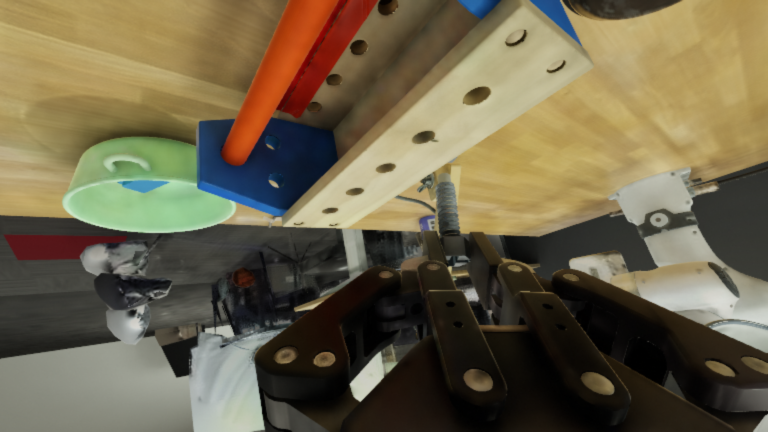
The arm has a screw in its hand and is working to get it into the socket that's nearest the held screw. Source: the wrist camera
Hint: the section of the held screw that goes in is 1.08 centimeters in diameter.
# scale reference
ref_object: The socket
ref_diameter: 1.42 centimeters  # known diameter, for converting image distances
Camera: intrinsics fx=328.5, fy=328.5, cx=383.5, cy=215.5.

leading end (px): (443, 175)
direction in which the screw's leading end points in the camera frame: [0.00, -0.89, 0.45]
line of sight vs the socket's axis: 61°
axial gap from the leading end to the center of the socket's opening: 2.8 cm
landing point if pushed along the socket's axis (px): (432, 133)
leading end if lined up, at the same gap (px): (434, 179)
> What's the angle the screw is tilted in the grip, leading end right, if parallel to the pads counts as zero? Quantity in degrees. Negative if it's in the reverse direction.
-1
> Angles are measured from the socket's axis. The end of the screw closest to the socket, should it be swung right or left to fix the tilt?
It should be swung left.
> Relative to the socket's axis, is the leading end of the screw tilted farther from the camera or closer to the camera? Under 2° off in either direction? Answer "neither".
farther
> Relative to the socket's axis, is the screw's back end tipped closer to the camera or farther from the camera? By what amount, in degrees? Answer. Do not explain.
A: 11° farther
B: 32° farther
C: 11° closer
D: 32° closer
C
